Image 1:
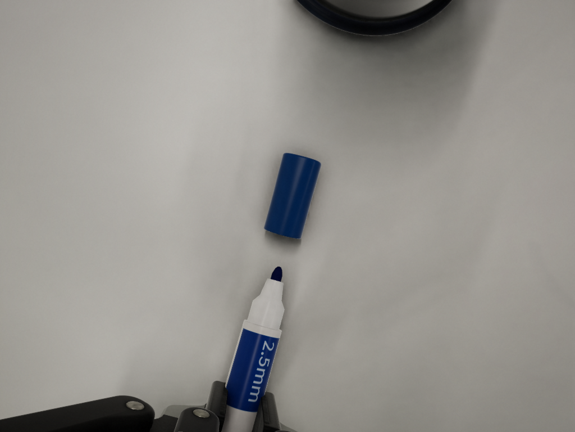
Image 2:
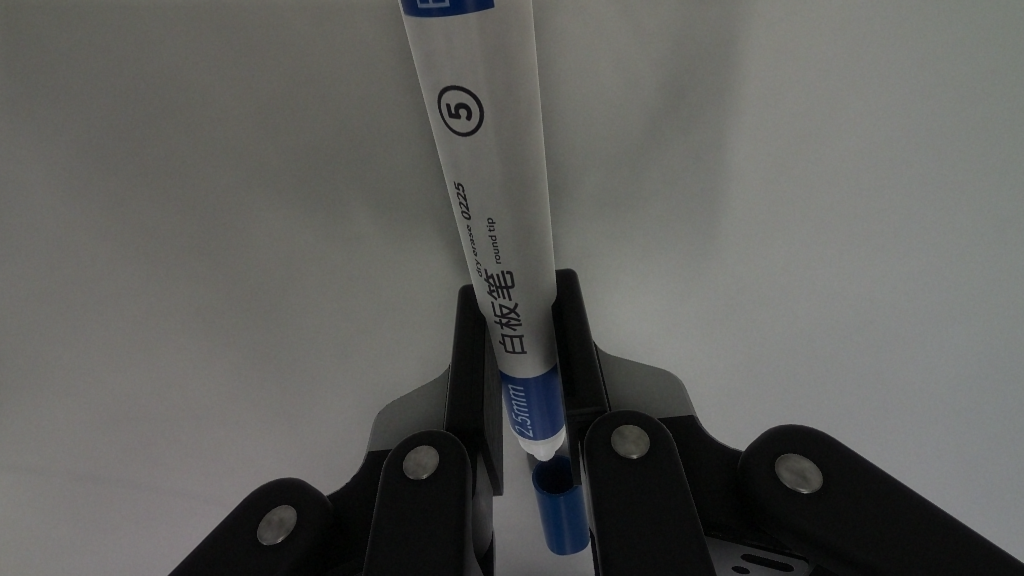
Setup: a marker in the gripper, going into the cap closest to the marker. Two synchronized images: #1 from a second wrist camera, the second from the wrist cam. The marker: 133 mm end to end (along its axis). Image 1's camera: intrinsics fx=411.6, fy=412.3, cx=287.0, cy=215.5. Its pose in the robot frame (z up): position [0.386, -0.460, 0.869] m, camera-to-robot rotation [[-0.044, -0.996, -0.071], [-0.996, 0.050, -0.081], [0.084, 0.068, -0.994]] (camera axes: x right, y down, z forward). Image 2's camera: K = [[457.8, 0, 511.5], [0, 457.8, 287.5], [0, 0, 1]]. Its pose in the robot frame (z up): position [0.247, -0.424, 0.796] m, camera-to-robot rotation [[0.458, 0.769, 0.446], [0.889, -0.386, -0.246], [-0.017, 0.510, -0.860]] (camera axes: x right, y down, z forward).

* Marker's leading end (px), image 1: (279, 266)
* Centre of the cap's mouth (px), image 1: (282, 233)
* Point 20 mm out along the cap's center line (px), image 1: (269, 279)
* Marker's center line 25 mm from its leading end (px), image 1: (262, 327)
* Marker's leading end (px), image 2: (545, 458)
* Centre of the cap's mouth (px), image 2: (556, 474)
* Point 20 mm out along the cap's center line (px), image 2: (548, 431)
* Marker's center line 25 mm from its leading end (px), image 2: (538, 416)
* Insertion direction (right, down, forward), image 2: [0.16, 0.85, 0.50]
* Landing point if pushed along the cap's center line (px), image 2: (550, 485)
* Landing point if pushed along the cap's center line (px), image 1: (287, 236)
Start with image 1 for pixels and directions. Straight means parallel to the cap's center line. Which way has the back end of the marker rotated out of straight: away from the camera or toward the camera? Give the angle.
Toward the camera, 14°
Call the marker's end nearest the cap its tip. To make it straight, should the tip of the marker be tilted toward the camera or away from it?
The tip should be tilted 14° toward the camera.
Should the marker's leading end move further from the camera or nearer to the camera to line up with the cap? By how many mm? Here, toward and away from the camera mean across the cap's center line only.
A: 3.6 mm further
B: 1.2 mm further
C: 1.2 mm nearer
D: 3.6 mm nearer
A
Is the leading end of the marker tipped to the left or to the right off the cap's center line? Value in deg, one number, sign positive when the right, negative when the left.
1
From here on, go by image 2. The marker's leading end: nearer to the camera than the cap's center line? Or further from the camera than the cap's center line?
Nearer
